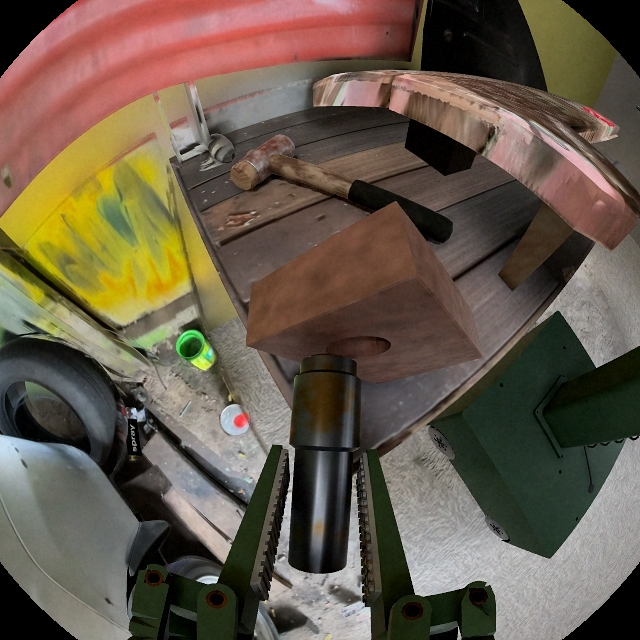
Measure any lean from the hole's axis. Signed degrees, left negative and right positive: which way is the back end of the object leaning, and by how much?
-5°
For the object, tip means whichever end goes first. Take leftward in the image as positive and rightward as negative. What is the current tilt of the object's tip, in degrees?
-5°
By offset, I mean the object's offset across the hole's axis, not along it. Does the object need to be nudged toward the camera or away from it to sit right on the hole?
Away from it
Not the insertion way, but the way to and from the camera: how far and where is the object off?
11 mm too close to the camera
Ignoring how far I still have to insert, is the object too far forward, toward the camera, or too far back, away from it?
It's too far forward.
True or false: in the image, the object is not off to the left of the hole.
False
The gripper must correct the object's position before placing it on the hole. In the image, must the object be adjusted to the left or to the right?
To the right
